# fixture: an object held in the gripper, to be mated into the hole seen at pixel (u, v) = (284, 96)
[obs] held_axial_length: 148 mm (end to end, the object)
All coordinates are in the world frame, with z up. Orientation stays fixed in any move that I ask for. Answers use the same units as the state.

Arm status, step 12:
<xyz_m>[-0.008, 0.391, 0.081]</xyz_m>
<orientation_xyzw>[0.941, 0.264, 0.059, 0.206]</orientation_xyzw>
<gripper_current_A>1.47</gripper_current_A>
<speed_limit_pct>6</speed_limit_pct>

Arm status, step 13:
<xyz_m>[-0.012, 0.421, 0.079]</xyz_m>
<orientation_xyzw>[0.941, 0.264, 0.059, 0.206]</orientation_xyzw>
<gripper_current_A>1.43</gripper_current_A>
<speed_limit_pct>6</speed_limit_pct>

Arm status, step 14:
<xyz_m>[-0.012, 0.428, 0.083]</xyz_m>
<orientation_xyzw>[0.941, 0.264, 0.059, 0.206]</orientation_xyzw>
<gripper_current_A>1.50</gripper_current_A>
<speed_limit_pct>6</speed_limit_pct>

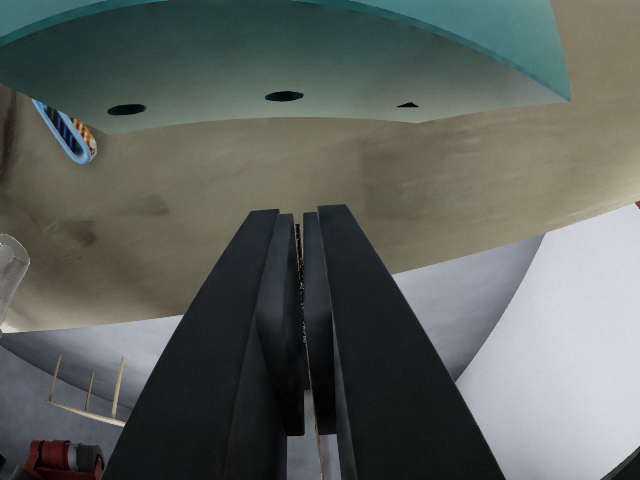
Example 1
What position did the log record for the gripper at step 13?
[-0.012, 0.421, 0.079]
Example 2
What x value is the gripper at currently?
-0.012
